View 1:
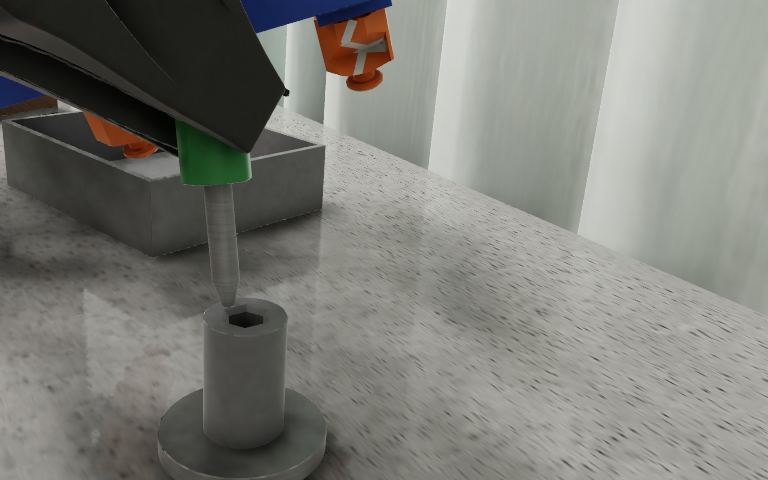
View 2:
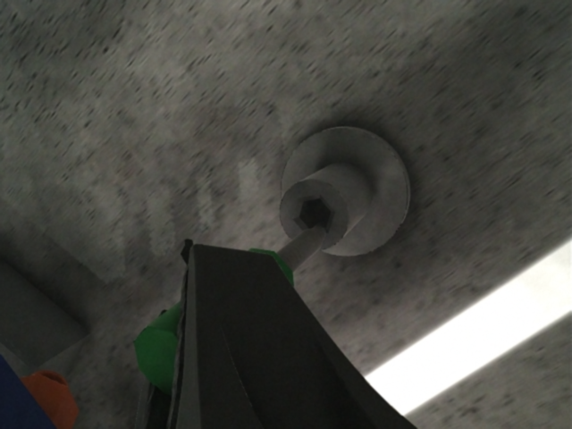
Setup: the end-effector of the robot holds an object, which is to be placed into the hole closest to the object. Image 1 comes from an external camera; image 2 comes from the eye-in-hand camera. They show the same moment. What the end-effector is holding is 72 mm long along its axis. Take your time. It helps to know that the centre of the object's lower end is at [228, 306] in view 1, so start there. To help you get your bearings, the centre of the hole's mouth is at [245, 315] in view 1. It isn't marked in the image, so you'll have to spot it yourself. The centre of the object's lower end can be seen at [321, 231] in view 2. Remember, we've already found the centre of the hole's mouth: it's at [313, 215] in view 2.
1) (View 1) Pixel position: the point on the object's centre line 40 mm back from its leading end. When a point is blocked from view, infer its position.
[214, 149]
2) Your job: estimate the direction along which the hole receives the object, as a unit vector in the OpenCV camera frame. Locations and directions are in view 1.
[-0.08, 0.93, 0.36]
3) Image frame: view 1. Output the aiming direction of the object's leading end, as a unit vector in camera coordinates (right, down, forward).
[0.05, 0.98, 0.19]
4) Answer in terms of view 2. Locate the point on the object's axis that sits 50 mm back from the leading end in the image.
[226, 311]
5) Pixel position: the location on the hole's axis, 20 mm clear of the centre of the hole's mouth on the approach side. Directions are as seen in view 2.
[291, 231]
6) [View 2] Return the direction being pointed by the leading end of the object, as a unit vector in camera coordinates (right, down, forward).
[0.48, -0.35, 0.80]
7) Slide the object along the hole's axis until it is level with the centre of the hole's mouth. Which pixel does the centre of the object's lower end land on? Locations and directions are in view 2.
[325, 227]
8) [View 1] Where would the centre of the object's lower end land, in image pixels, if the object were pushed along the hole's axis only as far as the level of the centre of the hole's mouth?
[228, 320]
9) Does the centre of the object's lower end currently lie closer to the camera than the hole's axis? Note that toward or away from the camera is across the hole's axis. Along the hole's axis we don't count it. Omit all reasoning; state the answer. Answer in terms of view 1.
Yes
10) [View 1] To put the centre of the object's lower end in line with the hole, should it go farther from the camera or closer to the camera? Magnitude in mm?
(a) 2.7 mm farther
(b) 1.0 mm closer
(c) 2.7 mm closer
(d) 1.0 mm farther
a
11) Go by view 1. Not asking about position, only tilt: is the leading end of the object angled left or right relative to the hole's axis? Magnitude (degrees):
Right, 6°
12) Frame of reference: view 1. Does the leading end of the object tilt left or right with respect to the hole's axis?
Right
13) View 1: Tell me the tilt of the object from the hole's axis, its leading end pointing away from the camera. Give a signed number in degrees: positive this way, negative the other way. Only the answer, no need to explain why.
-12
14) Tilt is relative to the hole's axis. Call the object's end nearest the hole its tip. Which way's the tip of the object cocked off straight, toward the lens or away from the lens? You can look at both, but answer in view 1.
Toward
